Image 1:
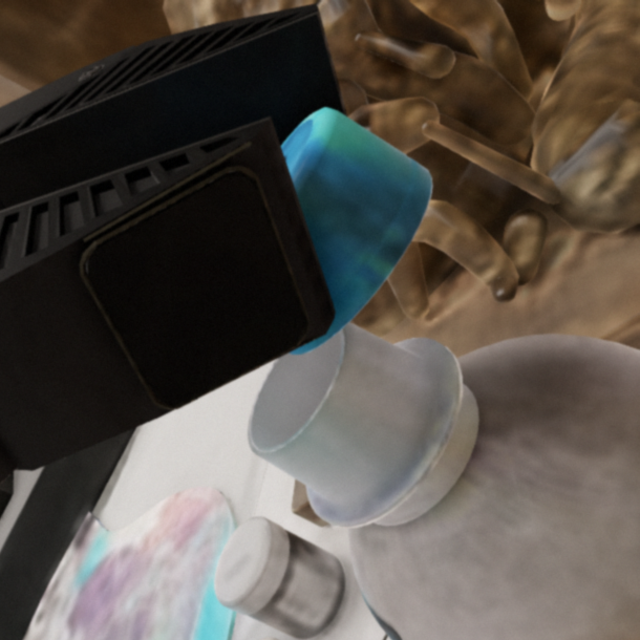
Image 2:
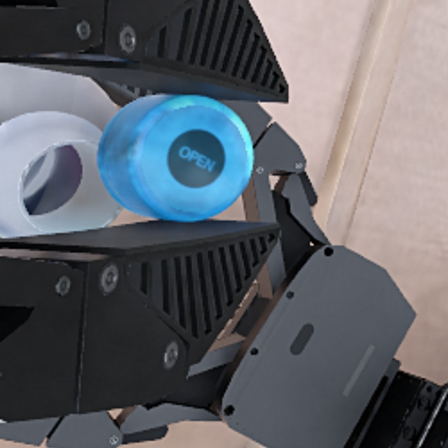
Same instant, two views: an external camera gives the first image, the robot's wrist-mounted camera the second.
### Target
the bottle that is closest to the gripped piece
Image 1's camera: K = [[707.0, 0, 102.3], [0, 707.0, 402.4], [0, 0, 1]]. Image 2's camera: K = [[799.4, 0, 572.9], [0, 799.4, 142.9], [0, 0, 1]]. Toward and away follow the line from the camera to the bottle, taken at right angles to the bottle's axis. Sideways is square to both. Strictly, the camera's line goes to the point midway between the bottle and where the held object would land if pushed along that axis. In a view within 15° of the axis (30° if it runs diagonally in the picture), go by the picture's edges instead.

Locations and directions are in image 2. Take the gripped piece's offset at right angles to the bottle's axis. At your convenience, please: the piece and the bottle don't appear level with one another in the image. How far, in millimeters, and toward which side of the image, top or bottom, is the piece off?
Toward the top, 14.0 mm

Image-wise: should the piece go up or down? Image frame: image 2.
Down

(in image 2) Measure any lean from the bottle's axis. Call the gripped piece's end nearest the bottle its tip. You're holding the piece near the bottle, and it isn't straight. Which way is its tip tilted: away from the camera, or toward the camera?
away

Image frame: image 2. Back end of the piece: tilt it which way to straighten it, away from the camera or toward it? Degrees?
Away from the camera, 3°

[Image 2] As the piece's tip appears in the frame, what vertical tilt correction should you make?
Tip tilted up

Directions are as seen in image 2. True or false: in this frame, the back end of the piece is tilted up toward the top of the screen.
True

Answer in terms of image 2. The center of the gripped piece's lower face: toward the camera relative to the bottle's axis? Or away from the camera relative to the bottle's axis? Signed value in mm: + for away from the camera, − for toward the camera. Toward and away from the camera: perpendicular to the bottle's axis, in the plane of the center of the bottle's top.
14.1

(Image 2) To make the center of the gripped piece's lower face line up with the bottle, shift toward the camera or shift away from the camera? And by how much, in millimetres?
Toward, 14.1 mm
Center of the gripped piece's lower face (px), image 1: (352, 265)
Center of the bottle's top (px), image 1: (294, 385)
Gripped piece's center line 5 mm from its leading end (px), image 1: (324, 246)
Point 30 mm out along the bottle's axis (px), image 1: (129, 293)
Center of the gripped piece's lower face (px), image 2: (163, 156)
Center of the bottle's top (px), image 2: (74, 188)
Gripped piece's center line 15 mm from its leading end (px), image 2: (192, 158)
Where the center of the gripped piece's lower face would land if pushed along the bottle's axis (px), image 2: (155, 153)
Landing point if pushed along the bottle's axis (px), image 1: (376, 279)

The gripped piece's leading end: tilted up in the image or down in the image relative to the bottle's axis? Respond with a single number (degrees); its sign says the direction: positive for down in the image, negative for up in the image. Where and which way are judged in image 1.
2

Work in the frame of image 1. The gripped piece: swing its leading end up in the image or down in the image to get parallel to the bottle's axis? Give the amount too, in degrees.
Up, 2°

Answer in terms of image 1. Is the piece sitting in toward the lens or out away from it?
in

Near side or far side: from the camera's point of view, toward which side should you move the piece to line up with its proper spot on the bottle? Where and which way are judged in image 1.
Far side
